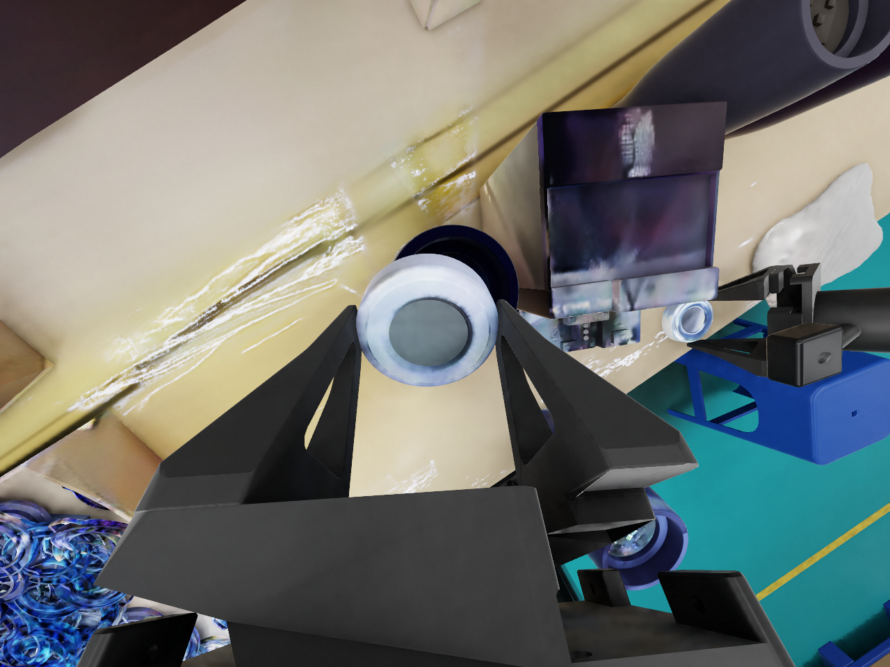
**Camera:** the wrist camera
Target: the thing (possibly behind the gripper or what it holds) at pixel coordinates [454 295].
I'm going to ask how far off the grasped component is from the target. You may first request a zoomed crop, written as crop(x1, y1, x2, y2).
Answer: crop(300, 150, 610, 460)
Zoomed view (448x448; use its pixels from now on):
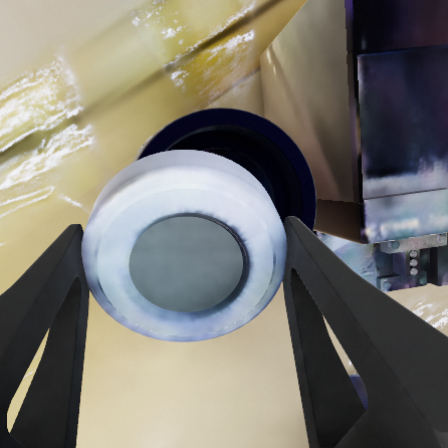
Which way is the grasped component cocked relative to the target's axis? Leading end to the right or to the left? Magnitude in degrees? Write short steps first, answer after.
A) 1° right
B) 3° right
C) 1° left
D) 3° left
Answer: Leading end at (185, 243)
10 mm back along its center line: (186, 259)
If it were straight, that would be at (187, 247)
The difference has a component of 1.7 px to the left
At about 3.38 px/mm, that's 1.7 / 3.38 = 0.5 mm
Its back end leans asin(0.5 / 10) = 3° that way, so its leading end points to the right
=> B
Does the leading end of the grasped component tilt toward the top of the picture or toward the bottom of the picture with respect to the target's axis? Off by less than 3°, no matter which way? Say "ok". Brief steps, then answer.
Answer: Leading end at (185, 243)
10 mm back along its center line: (186, 259)
If it were straight, that would be at (187, 247)
The difference has a component of 12.4 px toward the bottom of the picture
At about 3.34 px/mm, that's 12.4 / 3.34 = 3.7 mm
Its back end leans asin(3.7 / 10) = 22° that way, so its leading end points toward the top of the picture
=> Up
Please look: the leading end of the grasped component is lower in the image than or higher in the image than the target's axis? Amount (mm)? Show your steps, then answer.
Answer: Leading end at (185, 243), target at (224, 209)
Gap along the axis ≈ 27.3 mm
Pushed straight in, it lands at (179, 233)
Its miss has a component of 22.9 px toward the bottom of the picture
Scale that way ≈ 2.62 px/mm
Offset = 22.9 / 2.62 = 8.7 mm
=> Lower, 8.7 mm
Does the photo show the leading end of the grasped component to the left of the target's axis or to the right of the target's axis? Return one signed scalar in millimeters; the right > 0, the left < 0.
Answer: -17.0
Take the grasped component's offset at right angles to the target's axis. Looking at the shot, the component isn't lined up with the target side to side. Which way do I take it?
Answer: Right
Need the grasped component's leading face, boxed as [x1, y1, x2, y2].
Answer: [89, 149, 278, 316]
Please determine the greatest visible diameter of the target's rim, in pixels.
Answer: 164 px
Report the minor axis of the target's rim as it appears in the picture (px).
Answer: 158 px
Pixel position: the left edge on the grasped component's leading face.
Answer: (88, 242)
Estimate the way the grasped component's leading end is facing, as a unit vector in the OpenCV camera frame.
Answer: [-0.07, -0.54, 0.84]
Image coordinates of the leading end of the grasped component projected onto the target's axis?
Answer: (238, 215)
